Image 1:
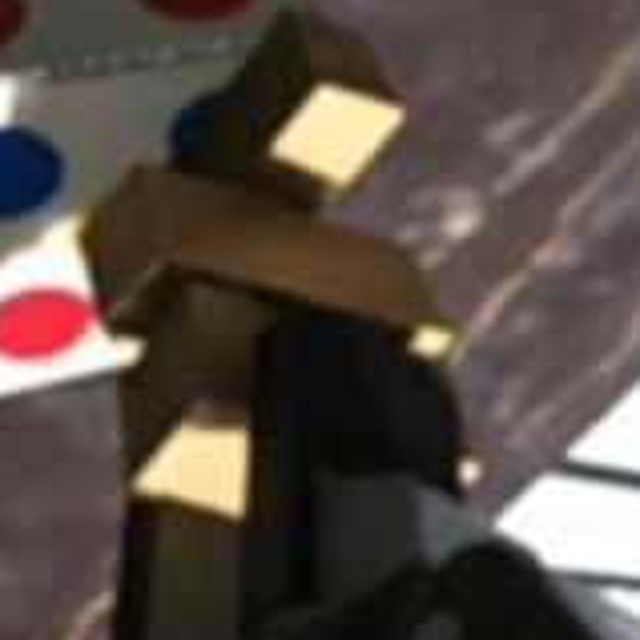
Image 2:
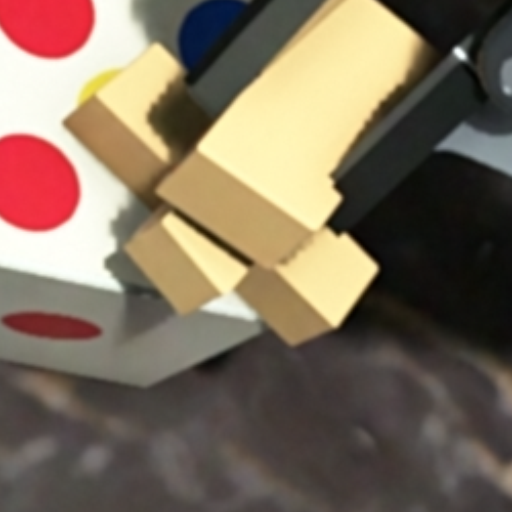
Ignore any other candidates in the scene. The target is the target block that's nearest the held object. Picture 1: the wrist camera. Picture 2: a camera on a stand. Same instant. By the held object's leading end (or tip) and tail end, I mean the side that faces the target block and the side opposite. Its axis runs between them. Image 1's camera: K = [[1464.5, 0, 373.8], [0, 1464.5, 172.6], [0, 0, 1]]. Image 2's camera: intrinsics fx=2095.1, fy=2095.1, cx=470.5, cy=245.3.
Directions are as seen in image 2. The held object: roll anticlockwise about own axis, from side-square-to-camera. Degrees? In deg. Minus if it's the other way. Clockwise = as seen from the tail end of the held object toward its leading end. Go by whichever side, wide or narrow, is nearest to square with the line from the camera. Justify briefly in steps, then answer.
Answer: Across its leading end, its midline runs from (228, 100) to (330, 189)
Square to the camera, that would run from (232, 96) to (326, 194)
So it's rolled about 7° anticlockwise
Final answer: 7

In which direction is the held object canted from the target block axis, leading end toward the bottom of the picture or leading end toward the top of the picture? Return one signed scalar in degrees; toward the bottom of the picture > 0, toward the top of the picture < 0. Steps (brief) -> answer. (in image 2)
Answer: Leading end at (279, 145)
10 mm back along its center line: (311, 115)
If it were straight, that would be at (312, 124)
The difference has a component of 9.3 px toward the top of the picture
At about 7.34 px/mm, that's 9.3 / 7.34 = 1.3 mm
Its tail end leans asin(1.3 / 10) = 7° that way, so its leading end points toward the bottom of the picture
Final answer: 7

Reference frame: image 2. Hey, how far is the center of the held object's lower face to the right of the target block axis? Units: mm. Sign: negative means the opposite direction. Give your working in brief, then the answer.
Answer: Leading end at (279, 145), target block at (288, 156)
Gap along the axis ≈ 2.8 mm
Pushed straight on, it lands at (270, 151)
Its miss has a component of 17.4 px to the left
Scale that way ≈ 6.87 px/mm
Offset = 17.4 / 6.87 = 2.5 mm
Final answer: -2.5

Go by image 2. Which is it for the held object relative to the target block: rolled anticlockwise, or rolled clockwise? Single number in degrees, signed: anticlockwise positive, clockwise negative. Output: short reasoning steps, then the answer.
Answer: Across its leading end, its midline runs from (228, 100) to (330, 189)
Matched to the target block, that would run from (230, 98) to (328, 191)
So it's rolled about 3° anticlockwise
Final answer: 3

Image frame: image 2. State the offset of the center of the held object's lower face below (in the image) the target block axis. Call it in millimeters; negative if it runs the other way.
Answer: -0.4
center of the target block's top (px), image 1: (286, 336)
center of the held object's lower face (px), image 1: (290, 370)
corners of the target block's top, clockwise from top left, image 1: (161, 254), (455, 336), (389, 404), (94, 336)
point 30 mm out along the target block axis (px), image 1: (367, 570)
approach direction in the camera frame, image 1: [-0.31, -0.68, 0.66]
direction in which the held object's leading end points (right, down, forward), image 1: [-0.18, -0.71, 0.68]
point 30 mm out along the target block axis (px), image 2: (392, 91)
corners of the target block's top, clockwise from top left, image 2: (343, 26), (407, 94), (228, 295), (157, 224)
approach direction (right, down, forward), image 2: [-0.50, 0.23, 0.84]
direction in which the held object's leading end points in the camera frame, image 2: [-0.49, 0.35, 0.80]
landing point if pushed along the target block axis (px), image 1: (283, 351)

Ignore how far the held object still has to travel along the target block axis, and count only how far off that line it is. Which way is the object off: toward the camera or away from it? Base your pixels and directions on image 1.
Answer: Away from the camera, 2.5 mm.

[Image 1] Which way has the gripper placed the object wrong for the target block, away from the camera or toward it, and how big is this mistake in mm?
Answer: Away from the camera, 2.5 mm.
